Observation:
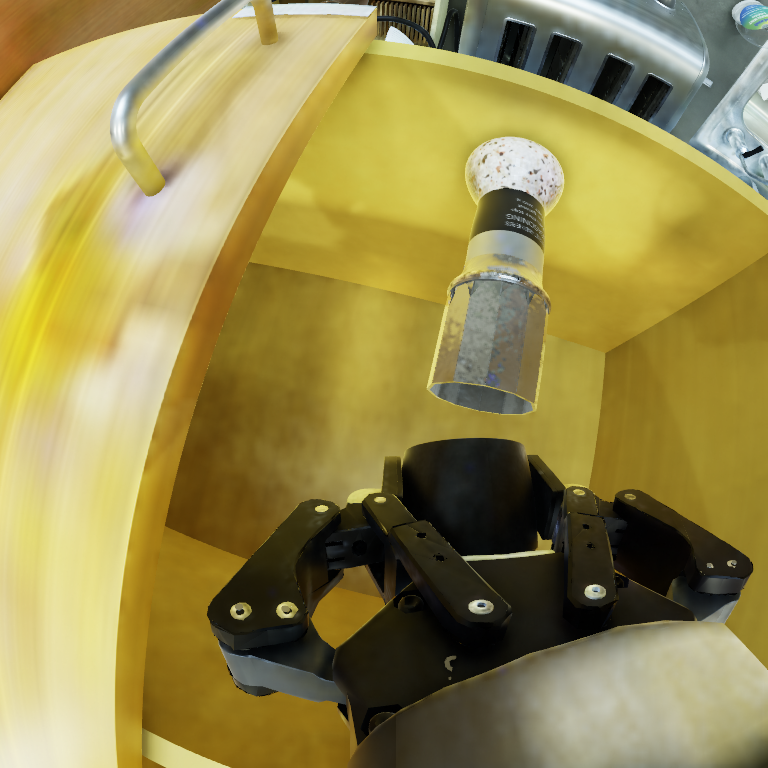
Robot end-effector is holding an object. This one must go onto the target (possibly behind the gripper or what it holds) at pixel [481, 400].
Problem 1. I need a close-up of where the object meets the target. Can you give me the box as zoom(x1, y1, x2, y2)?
zoom(330, 360, 620, 650)
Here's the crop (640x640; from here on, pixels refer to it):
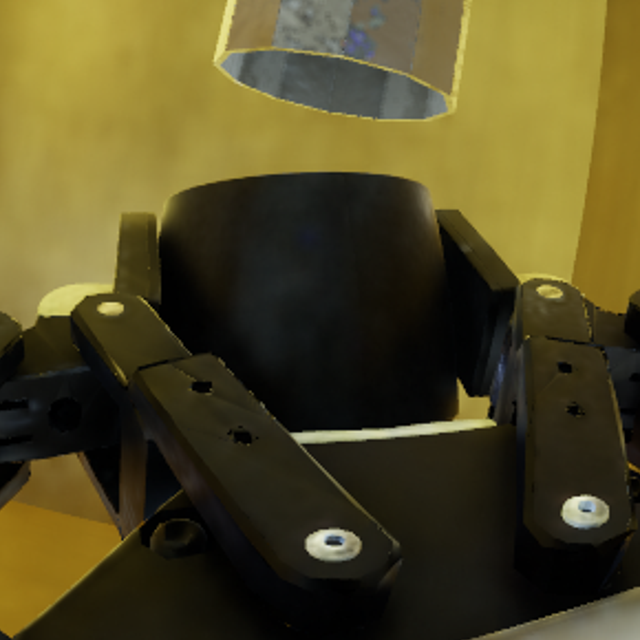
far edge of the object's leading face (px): (296, 220)
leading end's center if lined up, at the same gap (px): (309, 204)
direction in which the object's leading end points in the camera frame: [0.01, -0.94, 0.35]
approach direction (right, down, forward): [0.25, -0.94, 0.22]
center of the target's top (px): (333, 88)
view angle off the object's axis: 79.5 degrees
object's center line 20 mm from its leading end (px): (300, 304)

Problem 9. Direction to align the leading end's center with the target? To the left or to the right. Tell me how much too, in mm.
2 mm right

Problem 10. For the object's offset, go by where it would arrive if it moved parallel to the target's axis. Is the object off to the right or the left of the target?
It's off to the left.
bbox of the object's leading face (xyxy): [163, 170, 430, 221]

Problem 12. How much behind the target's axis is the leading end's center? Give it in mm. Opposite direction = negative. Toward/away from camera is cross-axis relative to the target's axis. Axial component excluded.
-5

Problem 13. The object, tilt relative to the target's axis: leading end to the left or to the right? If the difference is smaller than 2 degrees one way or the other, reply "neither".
left
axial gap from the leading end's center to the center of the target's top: 24 mm
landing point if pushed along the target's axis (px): (322, 80)

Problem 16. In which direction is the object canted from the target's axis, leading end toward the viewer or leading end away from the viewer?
away

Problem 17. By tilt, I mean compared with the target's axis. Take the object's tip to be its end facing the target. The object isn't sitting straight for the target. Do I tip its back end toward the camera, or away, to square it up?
Away
